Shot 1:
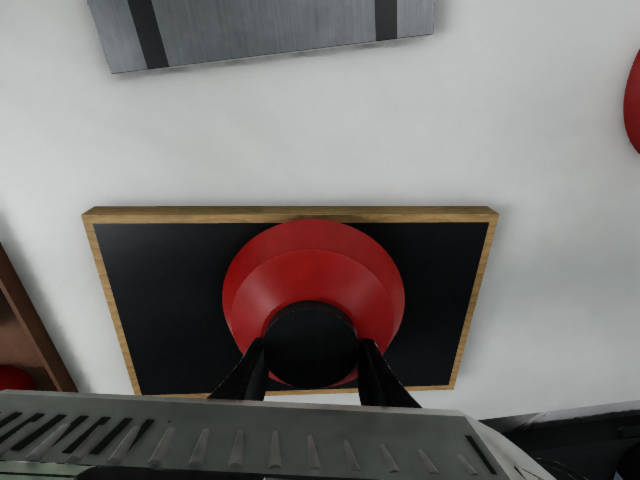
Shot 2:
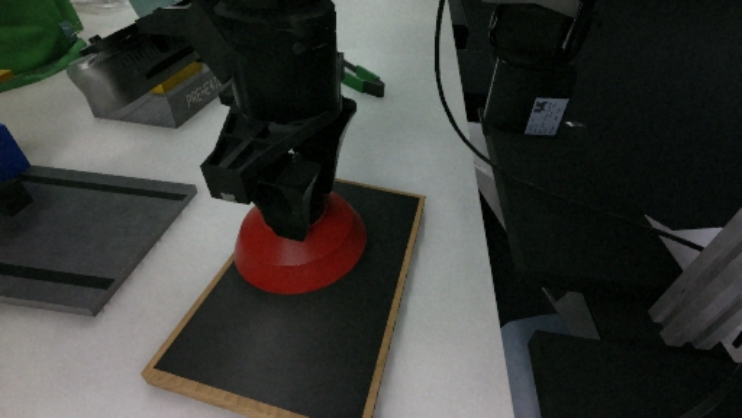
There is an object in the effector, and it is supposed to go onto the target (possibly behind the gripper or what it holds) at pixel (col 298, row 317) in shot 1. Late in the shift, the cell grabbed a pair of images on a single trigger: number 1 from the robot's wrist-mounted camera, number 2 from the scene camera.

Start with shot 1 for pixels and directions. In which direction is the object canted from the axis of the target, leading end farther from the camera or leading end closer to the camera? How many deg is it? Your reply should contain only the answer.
farther, 5°
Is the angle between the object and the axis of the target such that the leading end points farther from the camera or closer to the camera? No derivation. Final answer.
farther
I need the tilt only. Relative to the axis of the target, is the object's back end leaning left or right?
left
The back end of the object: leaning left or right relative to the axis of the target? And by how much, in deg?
left, 4°
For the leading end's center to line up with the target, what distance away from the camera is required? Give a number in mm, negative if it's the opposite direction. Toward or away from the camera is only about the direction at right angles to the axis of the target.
18
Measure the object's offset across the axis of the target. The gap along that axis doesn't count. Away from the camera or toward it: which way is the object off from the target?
toward
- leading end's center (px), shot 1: (313, 305)
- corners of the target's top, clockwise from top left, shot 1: (79, 214), (500, 213), (454, 390), (135, 401)
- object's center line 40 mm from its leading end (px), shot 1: (310, 351)
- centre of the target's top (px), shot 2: (319, 262)
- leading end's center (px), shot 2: (301, 238)
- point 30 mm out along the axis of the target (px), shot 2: (317, 235)
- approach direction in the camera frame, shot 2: [-0.05, 0.77, 0.64]
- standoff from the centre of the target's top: 13 mm
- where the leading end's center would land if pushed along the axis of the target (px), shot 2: (302, 249)
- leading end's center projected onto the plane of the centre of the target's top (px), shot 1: (312, 293)
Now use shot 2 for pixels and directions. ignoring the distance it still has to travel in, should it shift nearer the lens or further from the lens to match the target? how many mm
nearer the lens, 15 mm
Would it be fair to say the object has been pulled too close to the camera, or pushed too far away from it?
pushed
